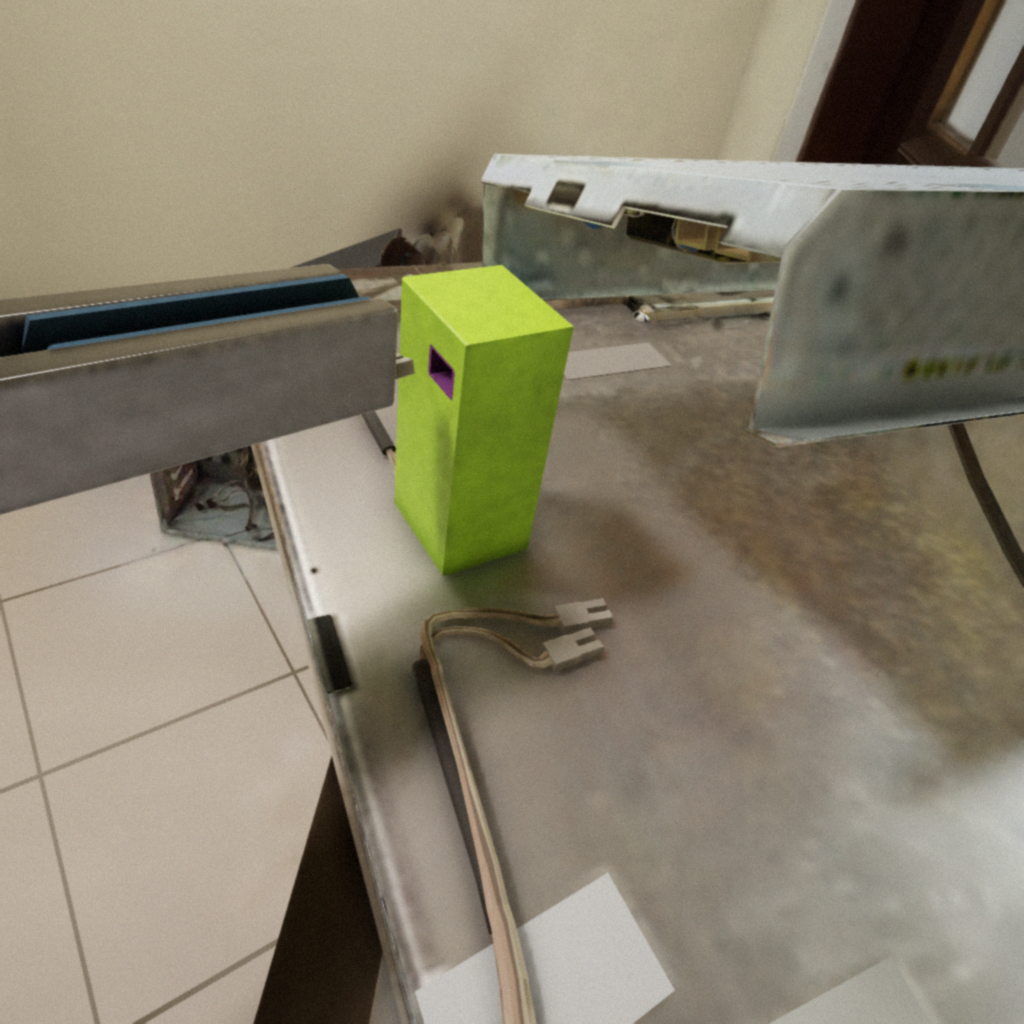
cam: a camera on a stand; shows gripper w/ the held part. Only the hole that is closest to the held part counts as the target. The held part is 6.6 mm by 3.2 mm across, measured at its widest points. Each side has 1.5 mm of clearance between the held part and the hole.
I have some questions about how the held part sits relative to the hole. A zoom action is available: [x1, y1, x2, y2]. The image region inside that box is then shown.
[370, 300, 480, 410]
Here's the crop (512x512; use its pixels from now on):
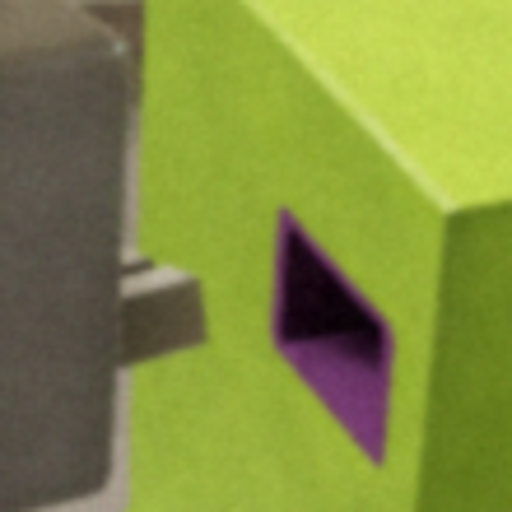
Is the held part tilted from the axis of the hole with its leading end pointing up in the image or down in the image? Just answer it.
up
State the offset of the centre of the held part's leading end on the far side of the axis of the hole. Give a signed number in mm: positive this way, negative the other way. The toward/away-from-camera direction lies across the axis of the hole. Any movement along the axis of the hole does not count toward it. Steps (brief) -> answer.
Leading end at (166, 294), hole at (330, 336)
Gap along the axis ≈ 6.6 mm
Pushed straight in, it lands at (301, 270)
Its miss has a component of 15.4 px away from the camera
Scale that way ≈ 9.15 px/mm
Offset = 15.4 / 9.15 = 1.7 mm
So: 1.7
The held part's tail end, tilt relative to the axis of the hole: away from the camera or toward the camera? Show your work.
If it were straight, the held part would be seen about 68° from end-on
It's seen about 62° from end-on
Its tail end leans 68 - 62 = 6° toward the camera, so its leading end points away from the camera
So: toward
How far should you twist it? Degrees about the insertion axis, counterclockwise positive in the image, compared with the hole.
-16
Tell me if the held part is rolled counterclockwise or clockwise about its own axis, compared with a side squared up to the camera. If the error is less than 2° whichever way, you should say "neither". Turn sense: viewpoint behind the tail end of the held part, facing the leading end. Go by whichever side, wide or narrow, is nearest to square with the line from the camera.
clockwise
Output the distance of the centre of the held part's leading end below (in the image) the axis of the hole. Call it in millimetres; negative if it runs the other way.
-3.1
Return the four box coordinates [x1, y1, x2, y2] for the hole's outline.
[279, 222, 384, 450]
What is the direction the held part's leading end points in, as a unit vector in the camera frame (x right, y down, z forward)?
[0.77, -0.35, 0.53]
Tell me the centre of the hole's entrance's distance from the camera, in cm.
15.7 cm
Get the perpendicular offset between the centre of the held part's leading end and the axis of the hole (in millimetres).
3.5
